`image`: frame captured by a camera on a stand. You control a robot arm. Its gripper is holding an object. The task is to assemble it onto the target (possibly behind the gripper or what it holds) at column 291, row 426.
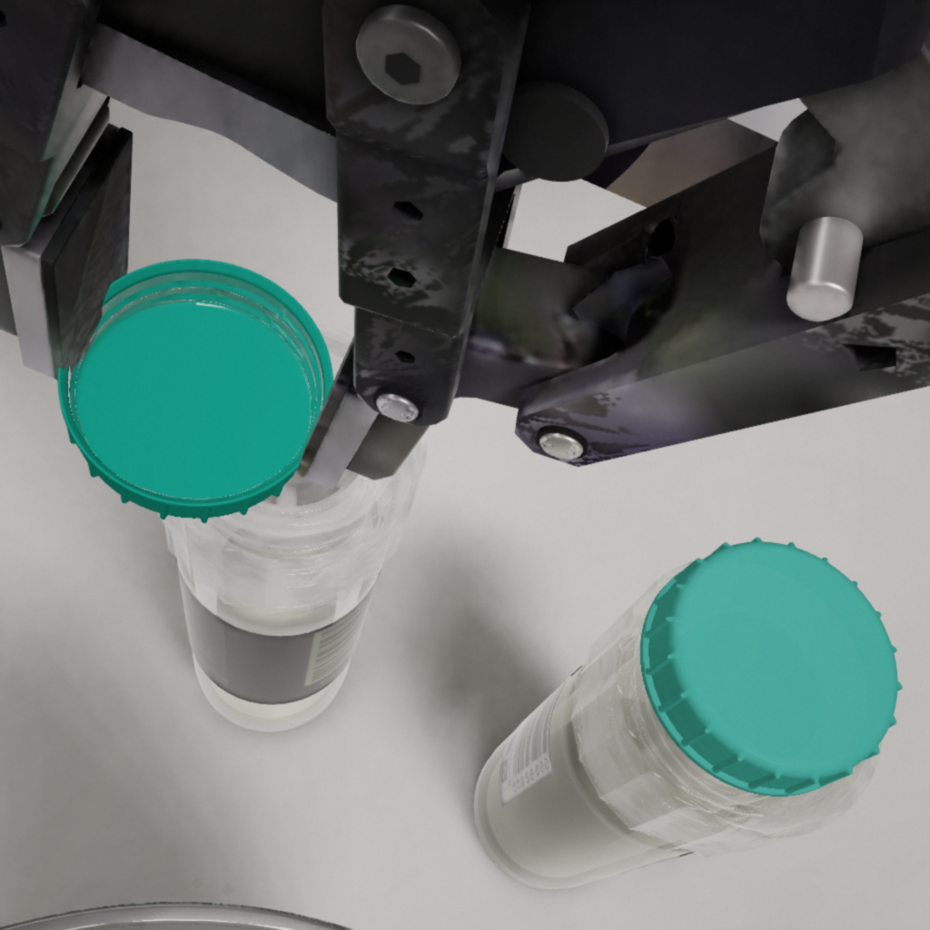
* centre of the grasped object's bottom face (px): (196, 406)
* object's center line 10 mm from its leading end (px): (200, 382)
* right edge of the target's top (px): (402, 427)
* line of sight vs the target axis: 29.6°
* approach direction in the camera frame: [-0.19, 0.46, 0.87]
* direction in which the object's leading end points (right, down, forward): [-0.31, 0.32, 0.90]
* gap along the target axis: 4.8 mm
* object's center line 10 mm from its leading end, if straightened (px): (194, 373)
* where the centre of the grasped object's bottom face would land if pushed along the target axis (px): (198, 421)
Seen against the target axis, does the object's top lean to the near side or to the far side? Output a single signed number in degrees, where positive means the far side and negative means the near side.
-8.5
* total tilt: 10.4°
